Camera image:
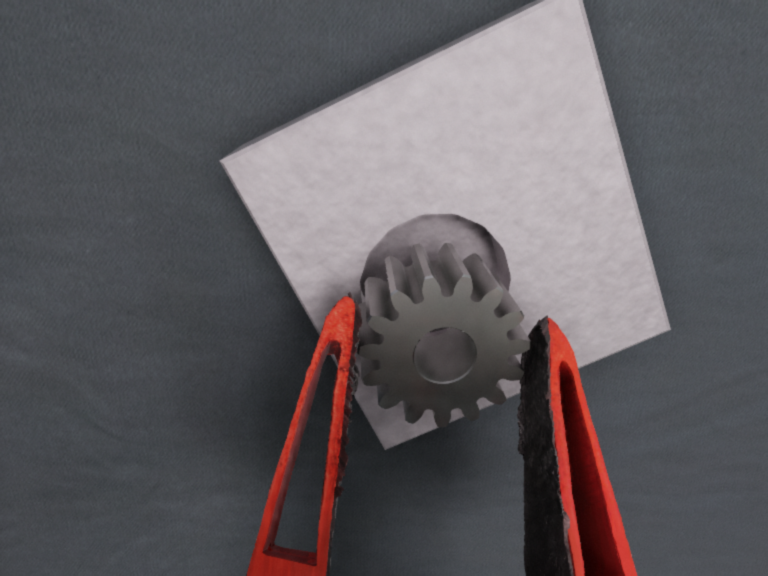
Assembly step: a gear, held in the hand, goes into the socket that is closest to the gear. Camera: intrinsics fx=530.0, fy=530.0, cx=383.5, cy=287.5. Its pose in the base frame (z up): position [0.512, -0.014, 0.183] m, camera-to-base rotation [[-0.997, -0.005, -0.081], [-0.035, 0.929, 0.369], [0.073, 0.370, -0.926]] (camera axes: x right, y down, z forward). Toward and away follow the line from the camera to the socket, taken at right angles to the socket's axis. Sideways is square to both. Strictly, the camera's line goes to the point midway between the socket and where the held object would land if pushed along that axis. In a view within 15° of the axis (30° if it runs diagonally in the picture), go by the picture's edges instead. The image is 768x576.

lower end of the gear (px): (430, 312)
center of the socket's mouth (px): (435, 287)
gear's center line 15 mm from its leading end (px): (438, 336)
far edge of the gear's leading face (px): (455, 370)
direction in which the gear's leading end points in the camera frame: [-0.05, -0.38, 0.92]
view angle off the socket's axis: 24°
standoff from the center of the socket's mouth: 8.3 mm
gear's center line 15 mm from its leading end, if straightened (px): (439, 336)
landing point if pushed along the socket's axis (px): (426, 301)
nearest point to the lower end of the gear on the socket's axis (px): (440, 298)
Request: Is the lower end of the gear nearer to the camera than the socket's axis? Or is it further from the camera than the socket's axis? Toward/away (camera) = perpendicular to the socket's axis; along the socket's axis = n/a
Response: further
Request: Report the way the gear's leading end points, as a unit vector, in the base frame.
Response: [-0.02, -0.01, -1.00]
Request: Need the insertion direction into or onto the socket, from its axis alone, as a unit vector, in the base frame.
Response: [0.00, 0.00, -1.00]
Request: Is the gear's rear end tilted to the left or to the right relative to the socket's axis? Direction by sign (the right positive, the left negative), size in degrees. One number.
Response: -1
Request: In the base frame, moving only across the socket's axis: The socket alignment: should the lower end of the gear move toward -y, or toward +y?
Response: -y
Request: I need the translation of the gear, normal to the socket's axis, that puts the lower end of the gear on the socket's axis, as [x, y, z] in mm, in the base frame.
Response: [-2.5, -4.4, 0.0]
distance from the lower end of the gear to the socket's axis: 5.0 mm
